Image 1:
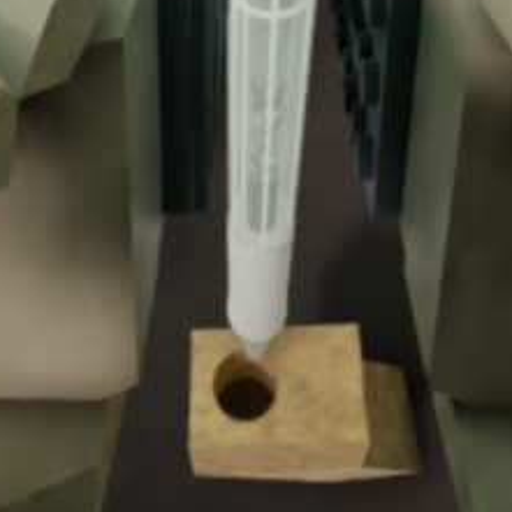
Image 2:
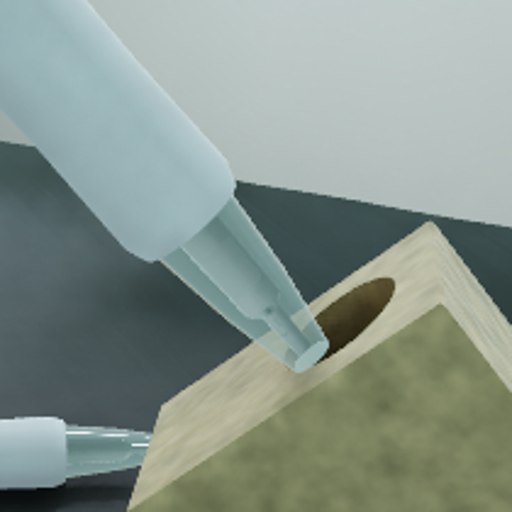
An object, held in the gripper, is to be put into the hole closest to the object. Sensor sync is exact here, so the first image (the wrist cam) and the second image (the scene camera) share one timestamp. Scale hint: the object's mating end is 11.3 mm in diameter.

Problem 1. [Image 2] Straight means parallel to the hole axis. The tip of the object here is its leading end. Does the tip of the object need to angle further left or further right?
Further left
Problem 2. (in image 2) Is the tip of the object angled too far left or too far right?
Too far right
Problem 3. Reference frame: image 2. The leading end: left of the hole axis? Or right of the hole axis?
left
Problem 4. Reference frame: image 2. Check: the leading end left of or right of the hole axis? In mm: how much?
left, 4.0 mm
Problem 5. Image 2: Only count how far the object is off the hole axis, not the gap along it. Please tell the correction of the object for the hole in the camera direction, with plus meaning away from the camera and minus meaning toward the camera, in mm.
+5.5 mm
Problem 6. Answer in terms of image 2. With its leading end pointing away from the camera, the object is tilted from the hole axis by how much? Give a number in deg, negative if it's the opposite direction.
2.5
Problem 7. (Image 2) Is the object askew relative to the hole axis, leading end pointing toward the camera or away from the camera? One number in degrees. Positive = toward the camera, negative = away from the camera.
-2.5
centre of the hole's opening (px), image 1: [245, 384]
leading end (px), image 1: [255, 349]
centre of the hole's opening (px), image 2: [338, 323]
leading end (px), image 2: [311, 356]
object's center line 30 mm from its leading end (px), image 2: [89, 107]
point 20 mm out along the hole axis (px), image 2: [208, 162]
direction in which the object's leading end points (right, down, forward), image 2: [0.62, 0.70, 0.35]
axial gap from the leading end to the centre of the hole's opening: 1.0 mm
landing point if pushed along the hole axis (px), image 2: [317, 364]
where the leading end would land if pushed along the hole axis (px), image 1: [255, 350]
